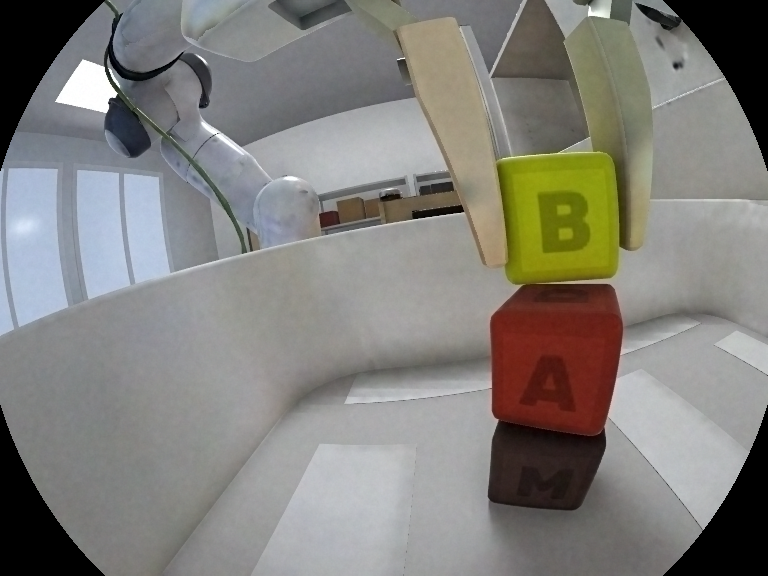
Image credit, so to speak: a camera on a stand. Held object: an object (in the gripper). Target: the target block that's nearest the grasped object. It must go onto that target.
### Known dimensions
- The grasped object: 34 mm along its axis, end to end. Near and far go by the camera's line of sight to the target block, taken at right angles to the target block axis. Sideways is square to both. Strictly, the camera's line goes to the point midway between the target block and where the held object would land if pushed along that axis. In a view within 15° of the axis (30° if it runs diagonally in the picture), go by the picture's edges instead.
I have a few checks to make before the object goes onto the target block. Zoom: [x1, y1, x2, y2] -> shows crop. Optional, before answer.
[400, 120, 650, 370]
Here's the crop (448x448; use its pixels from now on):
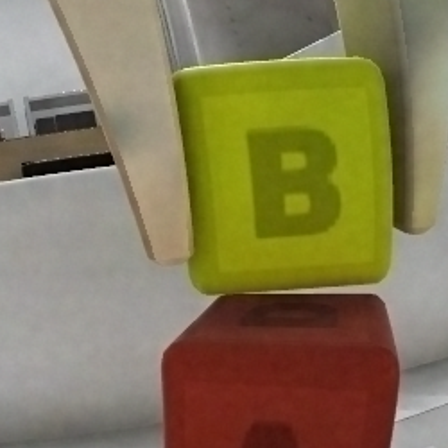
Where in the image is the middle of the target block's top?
(289, 314)
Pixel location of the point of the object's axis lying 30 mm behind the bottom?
(262, 93)
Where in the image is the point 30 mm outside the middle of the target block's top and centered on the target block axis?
(270, 115)
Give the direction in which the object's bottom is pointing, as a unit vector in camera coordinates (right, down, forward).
[0.20, 0.93, 0.30]
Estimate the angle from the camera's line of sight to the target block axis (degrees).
74.5 deg
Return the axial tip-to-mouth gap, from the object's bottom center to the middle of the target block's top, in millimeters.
5.4 mm
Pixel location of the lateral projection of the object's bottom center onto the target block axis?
(288, 279)
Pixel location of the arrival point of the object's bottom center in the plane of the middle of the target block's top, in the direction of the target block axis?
(278, 292)
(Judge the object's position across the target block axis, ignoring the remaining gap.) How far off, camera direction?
15.2 mm too far from the camera.
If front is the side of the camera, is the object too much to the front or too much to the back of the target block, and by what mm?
Too much to the back, 15.2 mm.
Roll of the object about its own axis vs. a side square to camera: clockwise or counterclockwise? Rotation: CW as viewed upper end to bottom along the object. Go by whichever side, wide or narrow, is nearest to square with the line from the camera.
counterclockwise
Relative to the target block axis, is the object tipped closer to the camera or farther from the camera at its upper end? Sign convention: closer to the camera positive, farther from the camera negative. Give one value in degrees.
7.2
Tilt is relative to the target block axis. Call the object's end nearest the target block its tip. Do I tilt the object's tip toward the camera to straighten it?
Yes.
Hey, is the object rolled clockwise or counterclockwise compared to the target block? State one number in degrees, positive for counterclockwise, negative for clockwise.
19.0
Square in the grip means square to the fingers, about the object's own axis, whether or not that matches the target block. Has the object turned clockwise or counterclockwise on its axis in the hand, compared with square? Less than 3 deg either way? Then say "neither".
clockwise
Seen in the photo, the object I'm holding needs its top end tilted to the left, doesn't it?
Yes
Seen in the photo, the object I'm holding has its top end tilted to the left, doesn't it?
No
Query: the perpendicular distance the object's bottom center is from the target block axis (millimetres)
15.3 mm
